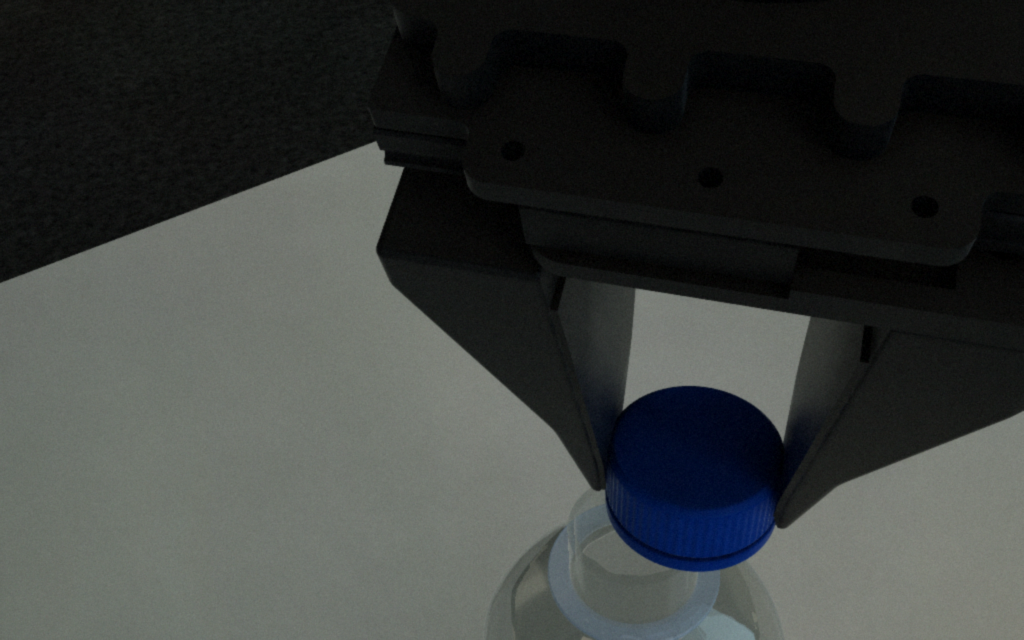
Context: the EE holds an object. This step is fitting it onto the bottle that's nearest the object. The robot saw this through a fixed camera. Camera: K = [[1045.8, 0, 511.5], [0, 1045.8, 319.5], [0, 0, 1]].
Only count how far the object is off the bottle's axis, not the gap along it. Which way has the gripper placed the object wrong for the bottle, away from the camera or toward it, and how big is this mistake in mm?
Away from the camera, 4 mm.
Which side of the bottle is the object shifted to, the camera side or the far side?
The far side, 4 mm.
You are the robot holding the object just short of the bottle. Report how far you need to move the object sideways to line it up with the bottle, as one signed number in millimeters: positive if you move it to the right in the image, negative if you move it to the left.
-10 mm
